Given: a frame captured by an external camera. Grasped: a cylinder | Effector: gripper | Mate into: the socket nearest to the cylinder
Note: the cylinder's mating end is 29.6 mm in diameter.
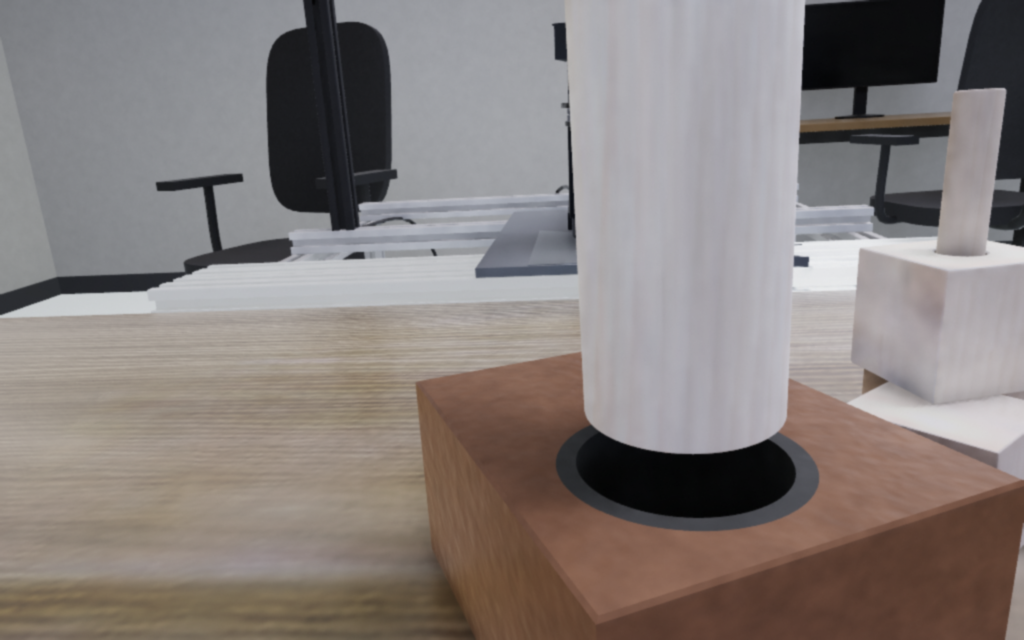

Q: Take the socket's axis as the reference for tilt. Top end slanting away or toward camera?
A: toward

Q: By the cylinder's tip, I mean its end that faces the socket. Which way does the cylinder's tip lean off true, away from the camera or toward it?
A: Away

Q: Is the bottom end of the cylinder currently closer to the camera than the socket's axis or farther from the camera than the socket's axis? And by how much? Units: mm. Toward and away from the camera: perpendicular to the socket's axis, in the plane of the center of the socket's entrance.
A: Farther, 2 mm

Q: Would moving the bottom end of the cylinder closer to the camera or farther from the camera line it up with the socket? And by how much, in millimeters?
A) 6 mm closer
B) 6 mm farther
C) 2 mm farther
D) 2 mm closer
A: D

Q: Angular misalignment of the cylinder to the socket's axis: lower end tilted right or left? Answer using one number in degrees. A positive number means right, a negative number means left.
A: 0
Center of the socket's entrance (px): (682, 460)
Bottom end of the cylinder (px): (682, 408)
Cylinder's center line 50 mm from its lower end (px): (682, 57)
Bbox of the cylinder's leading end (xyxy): [584, 371, 786, 455]
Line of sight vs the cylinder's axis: 65 degrees
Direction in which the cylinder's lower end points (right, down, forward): [0.07, 0.95, 0.30]
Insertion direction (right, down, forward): [0.06, 0.96, 0.27]
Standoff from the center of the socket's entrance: 8 mm
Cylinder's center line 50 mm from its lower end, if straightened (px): (685, 58)
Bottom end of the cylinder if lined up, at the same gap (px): (682, 413)
